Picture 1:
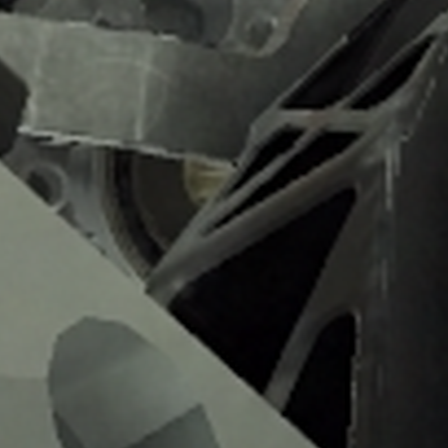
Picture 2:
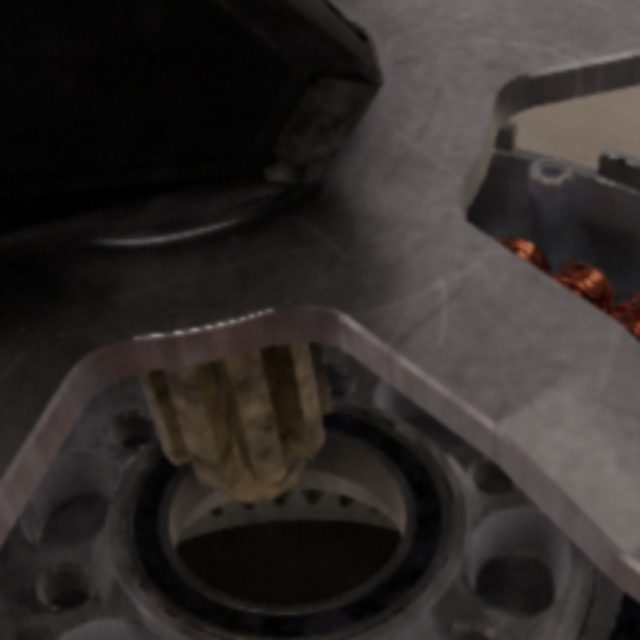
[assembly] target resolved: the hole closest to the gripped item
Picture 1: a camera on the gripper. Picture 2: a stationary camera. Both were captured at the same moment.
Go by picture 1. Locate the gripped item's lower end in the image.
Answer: (215, 173)
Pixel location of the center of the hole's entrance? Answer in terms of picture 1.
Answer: (221, 180)
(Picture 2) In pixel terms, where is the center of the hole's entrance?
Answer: (287, 512)
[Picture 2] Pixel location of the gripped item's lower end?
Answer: (256, 463)
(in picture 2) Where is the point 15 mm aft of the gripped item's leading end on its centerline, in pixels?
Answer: (215, 298)
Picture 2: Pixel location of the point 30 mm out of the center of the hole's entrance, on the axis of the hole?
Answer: (264, 98)
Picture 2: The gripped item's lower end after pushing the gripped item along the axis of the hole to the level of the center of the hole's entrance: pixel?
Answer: (259, 493)
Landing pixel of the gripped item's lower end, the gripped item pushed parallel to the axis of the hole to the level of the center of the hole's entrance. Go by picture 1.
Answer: (195, 180)
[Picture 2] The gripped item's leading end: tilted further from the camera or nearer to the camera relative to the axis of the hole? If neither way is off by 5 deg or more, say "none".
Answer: further
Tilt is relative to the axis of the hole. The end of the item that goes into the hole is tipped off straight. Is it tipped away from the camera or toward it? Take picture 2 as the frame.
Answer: away
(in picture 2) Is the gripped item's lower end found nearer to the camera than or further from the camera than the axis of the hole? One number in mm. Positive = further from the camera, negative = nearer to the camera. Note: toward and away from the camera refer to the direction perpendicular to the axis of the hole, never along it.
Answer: +1.8
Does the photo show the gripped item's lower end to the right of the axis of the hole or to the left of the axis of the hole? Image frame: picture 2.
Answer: left
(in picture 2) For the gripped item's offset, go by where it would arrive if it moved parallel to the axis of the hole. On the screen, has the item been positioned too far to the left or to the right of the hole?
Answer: It has been positioned too far to the left.
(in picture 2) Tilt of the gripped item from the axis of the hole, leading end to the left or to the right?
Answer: right
